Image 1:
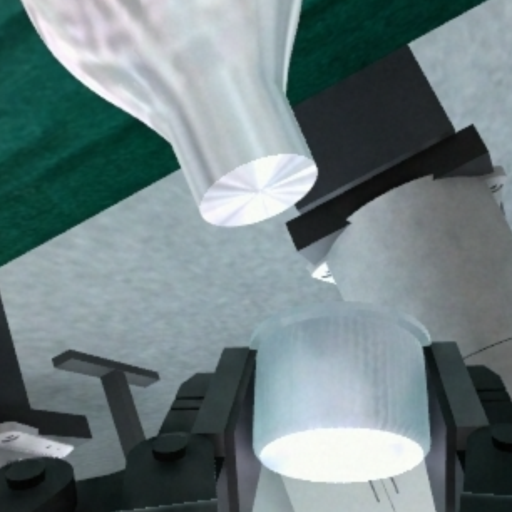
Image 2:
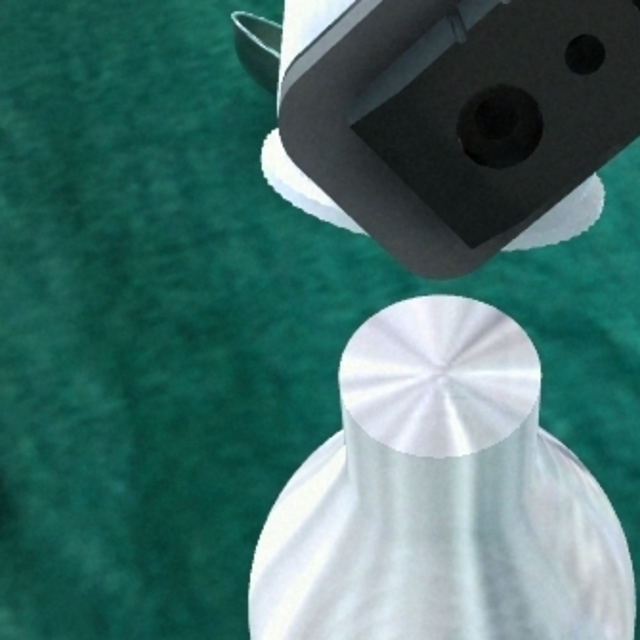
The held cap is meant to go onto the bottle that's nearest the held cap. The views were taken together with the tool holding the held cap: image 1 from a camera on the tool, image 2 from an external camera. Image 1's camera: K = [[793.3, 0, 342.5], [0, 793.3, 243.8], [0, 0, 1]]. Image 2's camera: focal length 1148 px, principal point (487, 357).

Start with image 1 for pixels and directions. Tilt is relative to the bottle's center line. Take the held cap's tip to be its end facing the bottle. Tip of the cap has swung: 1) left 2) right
2
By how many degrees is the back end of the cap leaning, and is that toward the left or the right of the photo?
20.5°, toward the left.
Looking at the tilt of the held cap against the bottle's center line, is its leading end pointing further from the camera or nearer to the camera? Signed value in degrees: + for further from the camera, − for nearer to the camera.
13.5
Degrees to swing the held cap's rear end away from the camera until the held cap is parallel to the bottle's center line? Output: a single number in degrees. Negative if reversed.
13.5
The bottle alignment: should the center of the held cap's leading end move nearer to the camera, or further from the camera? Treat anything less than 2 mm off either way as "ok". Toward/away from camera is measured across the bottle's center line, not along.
ok
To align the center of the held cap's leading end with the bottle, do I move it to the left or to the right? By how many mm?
3 mm left
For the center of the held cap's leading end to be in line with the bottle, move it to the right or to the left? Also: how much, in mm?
3 mm left
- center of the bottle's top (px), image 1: (260, 192)
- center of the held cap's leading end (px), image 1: (340, 345)
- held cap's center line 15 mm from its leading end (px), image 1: (341, 419)
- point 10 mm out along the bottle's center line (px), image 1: (277, 233)
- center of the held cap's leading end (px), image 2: (434, 177)
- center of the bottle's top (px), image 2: (440, 371)
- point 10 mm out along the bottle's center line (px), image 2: (438, 322)
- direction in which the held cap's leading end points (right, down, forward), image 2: [-0.15, 0.86, 0.49]
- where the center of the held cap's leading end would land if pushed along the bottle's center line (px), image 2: (441, 388)
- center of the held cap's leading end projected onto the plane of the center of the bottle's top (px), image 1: (271, 188)
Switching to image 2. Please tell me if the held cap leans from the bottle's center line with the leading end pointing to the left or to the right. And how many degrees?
9.0° left
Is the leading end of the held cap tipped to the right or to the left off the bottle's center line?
left
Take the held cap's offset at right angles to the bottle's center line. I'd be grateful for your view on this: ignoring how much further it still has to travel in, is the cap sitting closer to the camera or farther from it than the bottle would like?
closer
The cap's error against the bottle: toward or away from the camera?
Toward
